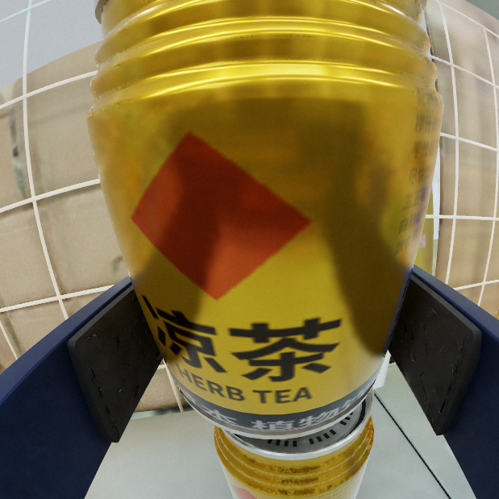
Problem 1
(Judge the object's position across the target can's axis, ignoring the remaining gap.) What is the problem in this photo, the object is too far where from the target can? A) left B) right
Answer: A

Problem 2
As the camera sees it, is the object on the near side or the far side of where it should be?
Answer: the near side

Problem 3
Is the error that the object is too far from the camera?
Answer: No

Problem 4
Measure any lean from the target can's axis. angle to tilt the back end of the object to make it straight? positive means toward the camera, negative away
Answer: -13°
